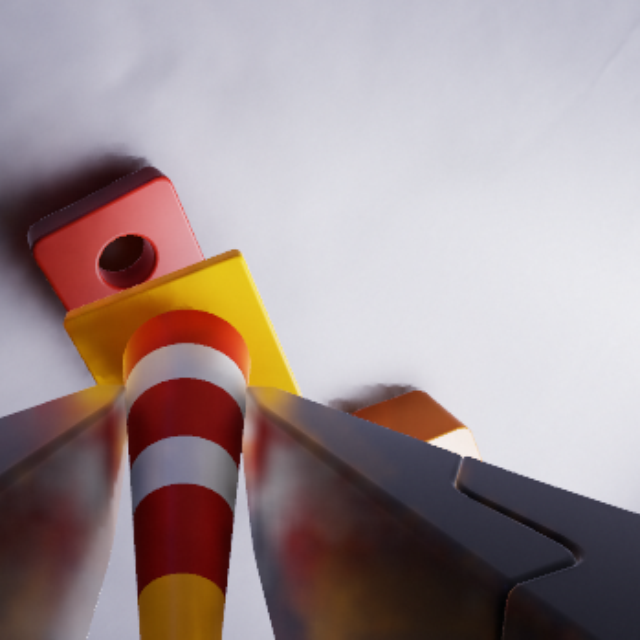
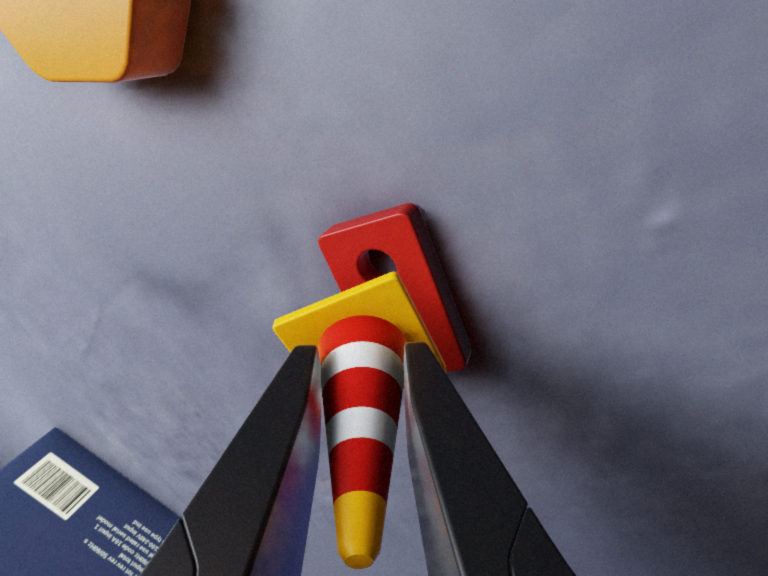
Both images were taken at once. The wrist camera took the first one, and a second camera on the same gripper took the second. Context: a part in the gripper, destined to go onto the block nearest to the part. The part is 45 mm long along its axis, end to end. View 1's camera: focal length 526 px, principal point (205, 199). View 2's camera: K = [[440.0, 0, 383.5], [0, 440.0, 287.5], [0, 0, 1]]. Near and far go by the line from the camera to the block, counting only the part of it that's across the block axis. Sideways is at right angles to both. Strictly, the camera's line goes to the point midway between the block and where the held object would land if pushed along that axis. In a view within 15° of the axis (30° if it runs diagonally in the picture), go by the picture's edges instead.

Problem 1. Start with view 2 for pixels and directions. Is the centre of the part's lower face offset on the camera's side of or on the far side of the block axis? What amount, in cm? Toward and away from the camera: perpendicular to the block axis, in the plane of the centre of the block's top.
0.05 cm to the far side
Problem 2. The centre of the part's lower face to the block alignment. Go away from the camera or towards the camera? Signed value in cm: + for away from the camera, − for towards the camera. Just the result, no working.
-0.05
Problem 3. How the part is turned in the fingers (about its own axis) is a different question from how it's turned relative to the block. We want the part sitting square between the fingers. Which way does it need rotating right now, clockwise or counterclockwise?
It needs rotating clockwise, by 24°.
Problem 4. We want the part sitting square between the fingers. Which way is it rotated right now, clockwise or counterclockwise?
Right now it's rotated counterclockwise, by 24°.
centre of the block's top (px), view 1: (150, 304)
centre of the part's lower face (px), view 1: (187, 354)
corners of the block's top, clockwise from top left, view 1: (25, 247), (167, 171), (245, 348), (135, 419)
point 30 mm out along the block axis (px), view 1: (221, 418)
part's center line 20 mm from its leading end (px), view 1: (184, 456)
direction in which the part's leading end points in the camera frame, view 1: [-0.02, -0.32, 0.95]
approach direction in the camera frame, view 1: [-0.40, -0.32, 0.86]
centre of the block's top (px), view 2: (391, 304)
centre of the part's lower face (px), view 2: (363, 343)
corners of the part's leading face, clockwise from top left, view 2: (272, 319), (396, 268), (446, 366), (336, 404)
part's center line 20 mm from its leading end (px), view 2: (361, 416)
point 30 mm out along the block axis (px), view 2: (337, 387)
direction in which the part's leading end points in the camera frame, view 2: [-0.03, -0.54, 0.84]
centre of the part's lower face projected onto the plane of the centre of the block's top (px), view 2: (389, 304)
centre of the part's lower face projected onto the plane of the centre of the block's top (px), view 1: (154, 303)
